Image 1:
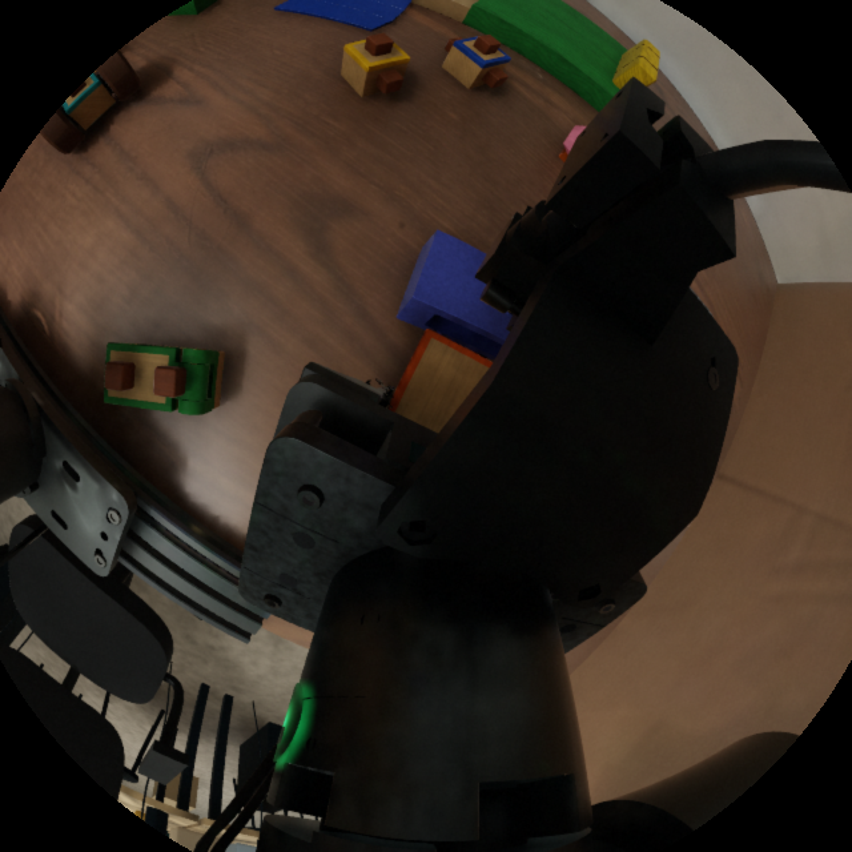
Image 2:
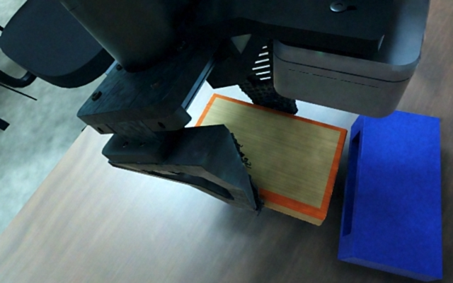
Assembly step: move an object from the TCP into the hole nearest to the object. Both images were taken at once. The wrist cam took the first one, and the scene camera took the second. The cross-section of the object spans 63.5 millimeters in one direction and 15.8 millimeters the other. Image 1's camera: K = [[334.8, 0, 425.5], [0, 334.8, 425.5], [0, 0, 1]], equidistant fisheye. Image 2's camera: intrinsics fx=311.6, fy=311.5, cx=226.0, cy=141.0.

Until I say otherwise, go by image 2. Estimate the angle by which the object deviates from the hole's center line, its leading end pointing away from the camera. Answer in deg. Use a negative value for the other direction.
-7
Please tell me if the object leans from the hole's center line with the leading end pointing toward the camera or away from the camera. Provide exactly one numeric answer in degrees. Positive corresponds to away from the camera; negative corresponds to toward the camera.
-7
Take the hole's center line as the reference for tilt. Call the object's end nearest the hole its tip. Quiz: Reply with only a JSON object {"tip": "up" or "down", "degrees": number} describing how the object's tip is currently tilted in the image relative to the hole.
{"tip": "down", "degrees": 6}
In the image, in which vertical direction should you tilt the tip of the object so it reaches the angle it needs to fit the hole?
Up
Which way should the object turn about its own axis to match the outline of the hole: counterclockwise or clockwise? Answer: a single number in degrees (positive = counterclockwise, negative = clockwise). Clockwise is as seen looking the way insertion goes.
-10
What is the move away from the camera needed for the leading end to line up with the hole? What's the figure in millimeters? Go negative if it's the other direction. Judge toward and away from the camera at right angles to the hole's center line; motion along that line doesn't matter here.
1.6
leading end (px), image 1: [479, 360]
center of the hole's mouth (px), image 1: [484, 344]
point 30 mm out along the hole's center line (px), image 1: [470, 396]
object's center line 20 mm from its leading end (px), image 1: [464, 394]
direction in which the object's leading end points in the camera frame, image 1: [0.42, -0.90, 0.11]
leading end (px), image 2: [335, 175]
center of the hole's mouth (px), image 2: [351, 182]
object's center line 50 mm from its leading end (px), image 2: [257, 151]
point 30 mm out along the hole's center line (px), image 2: [302, 171]
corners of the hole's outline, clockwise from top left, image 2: [360, 129], [351, 233], [342, 237], [351, 140]
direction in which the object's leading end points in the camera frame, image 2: [0.92, 0.29, -0.26]
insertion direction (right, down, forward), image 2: [0.97, 0.20, -0.15]
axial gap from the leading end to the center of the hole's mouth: 10.5 mm
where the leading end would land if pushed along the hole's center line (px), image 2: [352, 179]
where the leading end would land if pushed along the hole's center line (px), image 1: [484, 342]
